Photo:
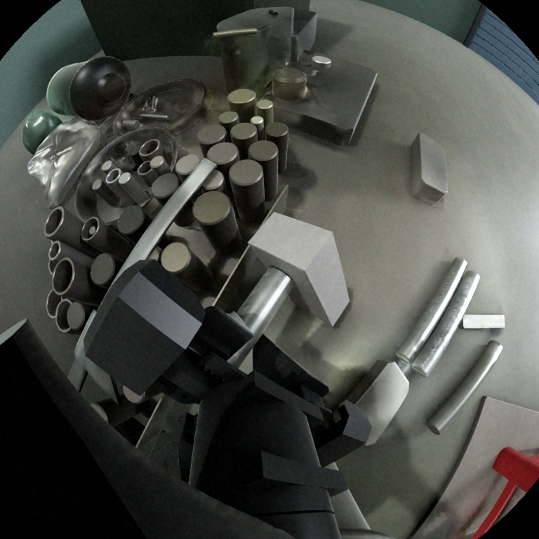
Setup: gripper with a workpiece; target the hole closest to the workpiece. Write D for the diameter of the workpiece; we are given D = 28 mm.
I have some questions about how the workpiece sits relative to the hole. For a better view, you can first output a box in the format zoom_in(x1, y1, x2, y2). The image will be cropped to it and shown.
zoom_in(220, 230, 330, 340)
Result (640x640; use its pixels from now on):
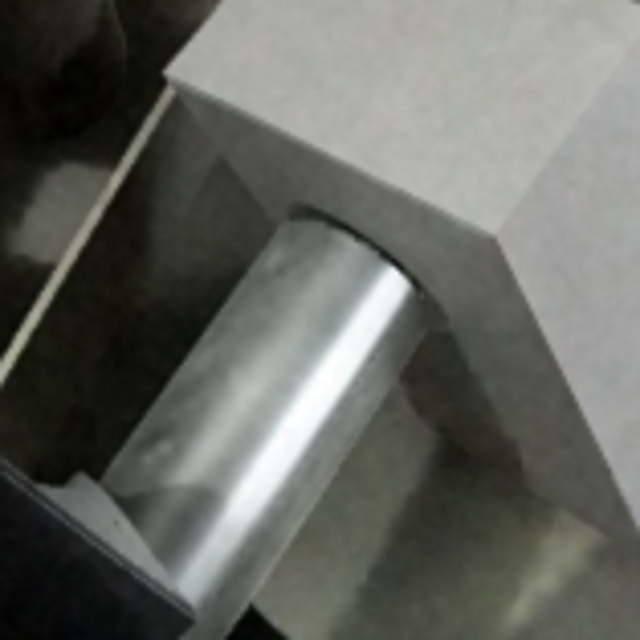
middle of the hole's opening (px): [367, 268]
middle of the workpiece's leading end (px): [357, 273]
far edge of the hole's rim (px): [353, 284]
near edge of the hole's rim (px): [382, 248]
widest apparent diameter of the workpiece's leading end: 178 px
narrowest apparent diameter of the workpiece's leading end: 64 px
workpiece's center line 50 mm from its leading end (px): [177, 537]
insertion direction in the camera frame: [0.61, -0.77, 0.21]
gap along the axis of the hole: 2.4 mm
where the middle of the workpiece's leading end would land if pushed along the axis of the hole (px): [366, 261]

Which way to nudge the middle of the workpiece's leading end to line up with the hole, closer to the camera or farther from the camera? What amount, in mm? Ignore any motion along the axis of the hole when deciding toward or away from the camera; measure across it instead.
Hard to tell from this view: somewhere between 5.0 mm closer and 8.0 mm farther. A closer look or another angle would help.

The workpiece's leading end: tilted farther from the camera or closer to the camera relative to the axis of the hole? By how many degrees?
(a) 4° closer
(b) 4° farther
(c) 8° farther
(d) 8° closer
c

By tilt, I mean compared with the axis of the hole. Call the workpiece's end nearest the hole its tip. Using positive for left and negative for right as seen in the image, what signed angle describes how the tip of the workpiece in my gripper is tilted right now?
3°

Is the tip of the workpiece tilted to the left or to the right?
The tip is tilted to the left.
